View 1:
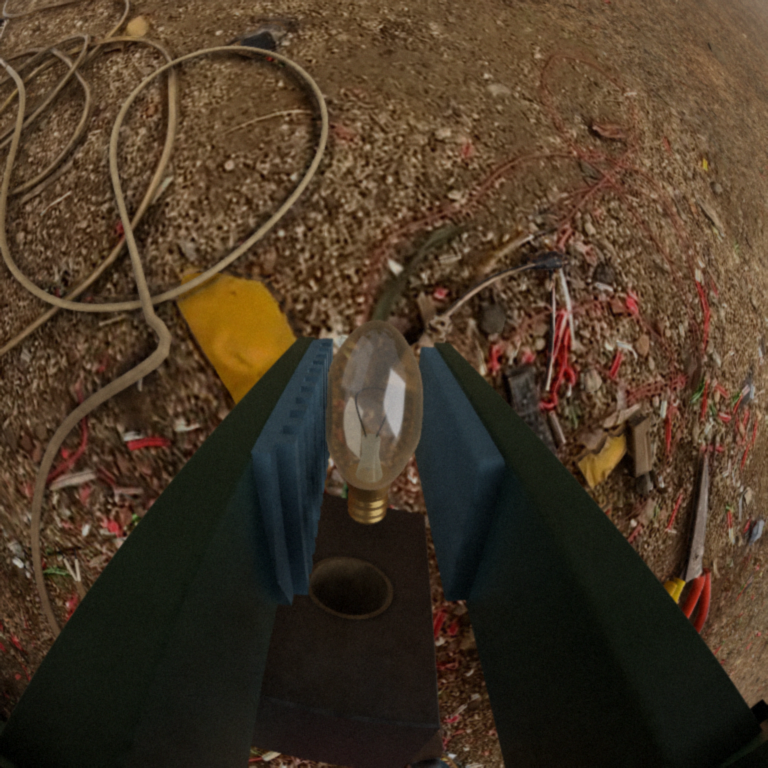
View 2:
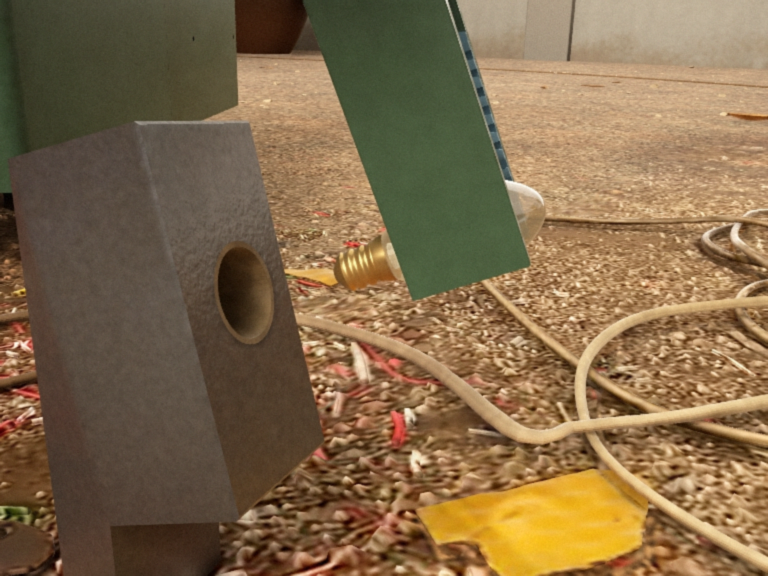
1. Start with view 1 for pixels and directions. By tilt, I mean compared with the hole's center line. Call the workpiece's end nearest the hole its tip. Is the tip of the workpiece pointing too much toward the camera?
No

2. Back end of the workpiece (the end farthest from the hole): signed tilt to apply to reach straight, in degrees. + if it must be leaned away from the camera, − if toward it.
8°

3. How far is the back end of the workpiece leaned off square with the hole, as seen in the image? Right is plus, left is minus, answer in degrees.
-8°

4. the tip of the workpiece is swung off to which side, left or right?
right

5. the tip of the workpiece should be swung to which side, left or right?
left
